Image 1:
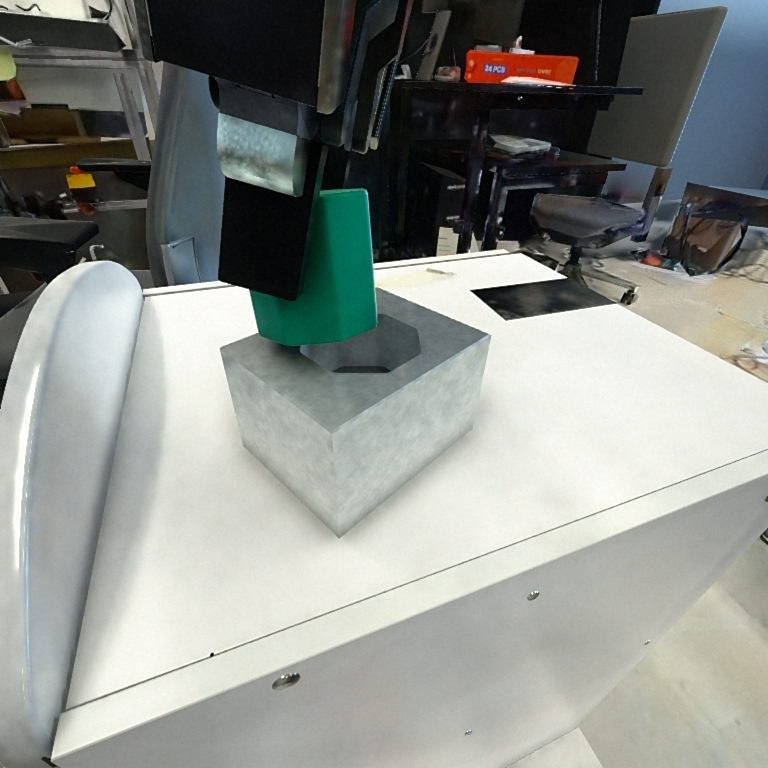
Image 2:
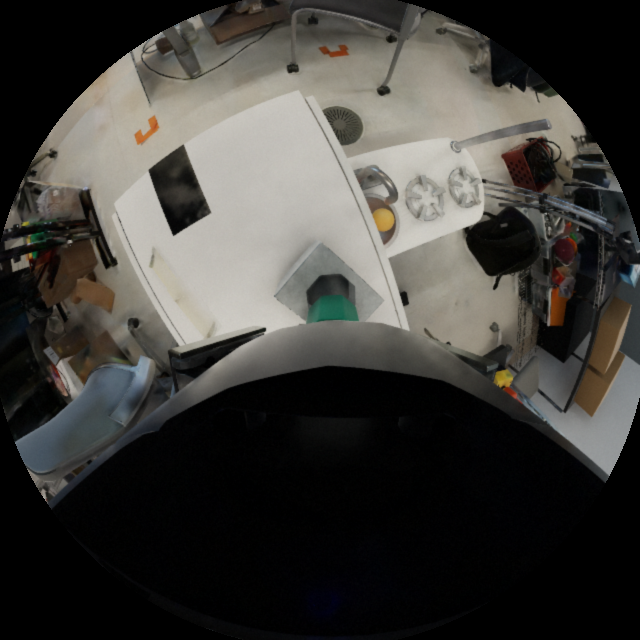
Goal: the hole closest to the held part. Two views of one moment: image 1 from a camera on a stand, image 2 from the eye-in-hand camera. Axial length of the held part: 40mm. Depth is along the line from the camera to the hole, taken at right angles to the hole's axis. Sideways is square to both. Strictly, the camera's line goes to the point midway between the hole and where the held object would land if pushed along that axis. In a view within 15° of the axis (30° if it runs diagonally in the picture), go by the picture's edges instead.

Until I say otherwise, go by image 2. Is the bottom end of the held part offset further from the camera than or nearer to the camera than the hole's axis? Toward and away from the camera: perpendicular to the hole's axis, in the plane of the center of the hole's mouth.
Further
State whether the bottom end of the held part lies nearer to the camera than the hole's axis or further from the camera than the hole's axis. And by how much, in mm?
Further, 12.6 mm
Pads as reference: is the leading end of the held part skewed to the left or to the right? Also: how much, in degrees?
Can't tell exactly from this view: somewhere between 12.0 deg left and 27.0 deg right. I'd look again from closer, or from another side.
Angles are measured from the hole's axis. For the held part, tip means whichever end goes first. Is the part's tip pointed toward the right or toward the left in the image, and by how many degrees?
Toward the right, 10.3°
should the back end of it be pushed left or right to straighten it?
right
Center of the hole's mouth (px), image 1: (360, 339)
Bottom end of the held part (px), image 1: (320, 324)
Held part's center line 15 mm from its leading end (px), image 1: (313, 280)
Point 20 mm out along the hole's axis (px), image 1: (360, 285)
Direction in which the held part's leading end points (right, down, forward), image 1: [0.07, 0.89, 0.46]
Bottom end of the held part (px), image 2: (332, 316)
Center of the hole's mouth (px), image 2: (331, 298)
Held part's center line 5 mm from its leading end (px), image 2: (332, 319)
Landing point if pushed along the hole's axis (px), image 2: (331, 314)
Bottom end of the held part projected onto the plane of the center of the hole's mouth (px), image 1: (321, 338)
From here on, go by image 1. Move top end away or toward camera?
toward
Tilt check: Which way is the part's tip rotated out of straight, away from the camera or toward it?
The tip is rotated 9.5° toward the camera.
